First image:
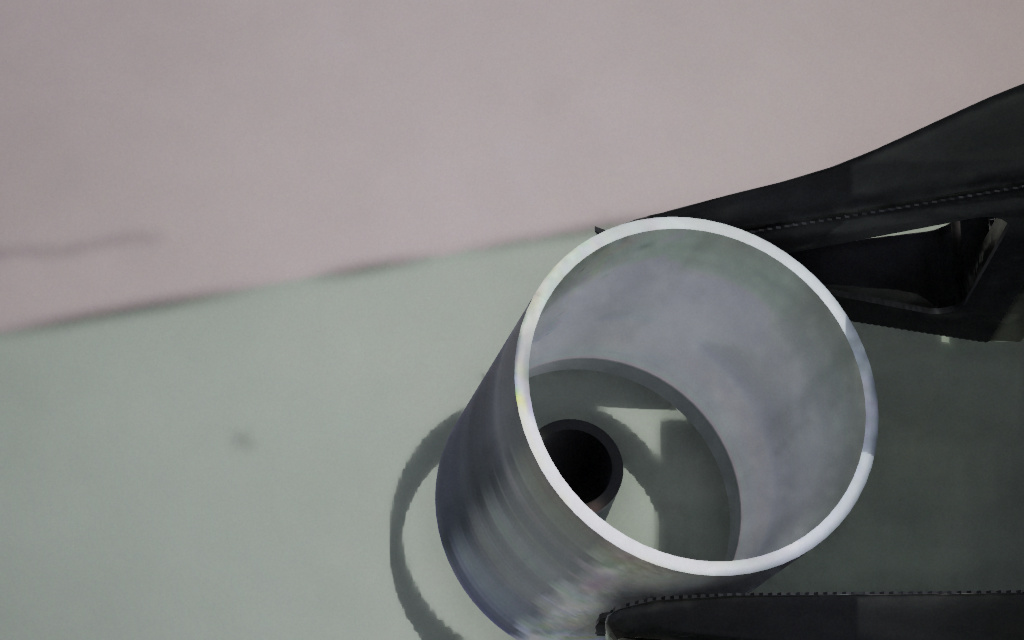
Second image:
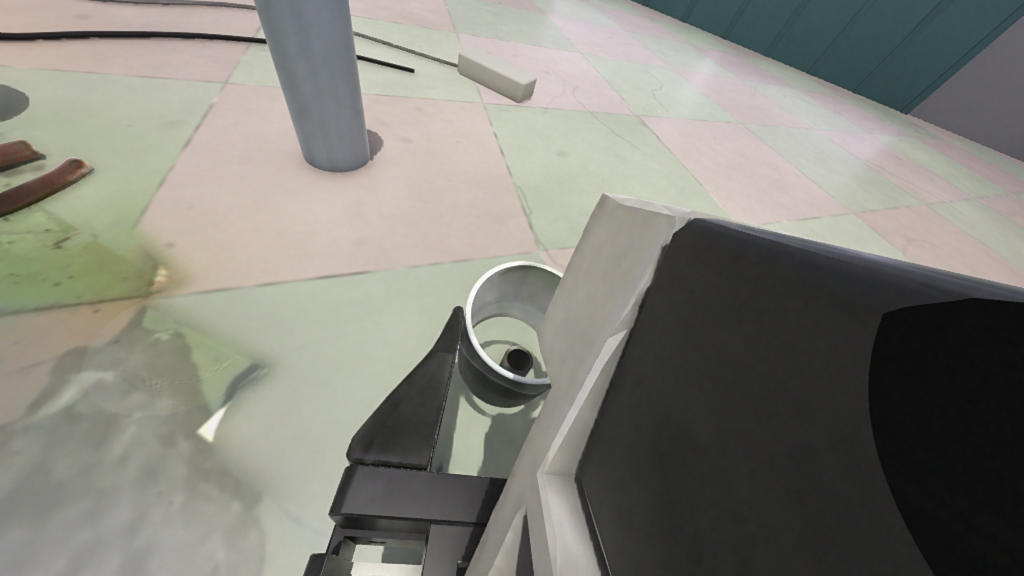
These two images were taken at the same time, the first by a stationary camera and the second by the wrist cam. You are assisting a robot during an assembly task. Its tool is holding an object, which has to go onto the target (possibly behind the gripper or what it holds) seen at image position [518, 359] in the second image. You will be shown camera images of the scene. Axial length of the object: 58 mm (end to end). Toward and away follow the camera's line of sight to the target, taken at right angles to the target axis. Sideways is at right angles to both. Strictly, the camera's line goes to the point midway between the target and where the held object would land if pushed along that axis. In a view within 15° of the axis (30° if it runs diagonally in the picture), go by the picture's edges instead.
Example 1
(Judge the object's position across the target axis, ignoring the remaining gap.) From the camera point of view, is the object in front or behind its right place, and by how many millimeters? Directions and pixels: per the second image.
In front, 6.1 mm
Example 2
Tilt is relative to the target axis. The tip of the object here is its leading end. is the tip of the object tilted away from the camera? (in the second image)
yes
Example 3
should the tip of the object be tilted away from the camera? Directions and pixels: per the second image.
no
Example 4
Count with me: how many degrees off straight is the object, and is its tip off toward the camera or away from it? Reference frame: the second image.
7.8 degrees, away from the camera.
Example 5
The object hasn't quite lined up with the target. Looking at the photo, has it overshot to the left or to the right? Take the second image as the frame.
It has overshot to the left.
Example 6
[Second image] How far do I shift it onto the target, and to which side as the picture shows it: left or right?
7.1 mm to the right
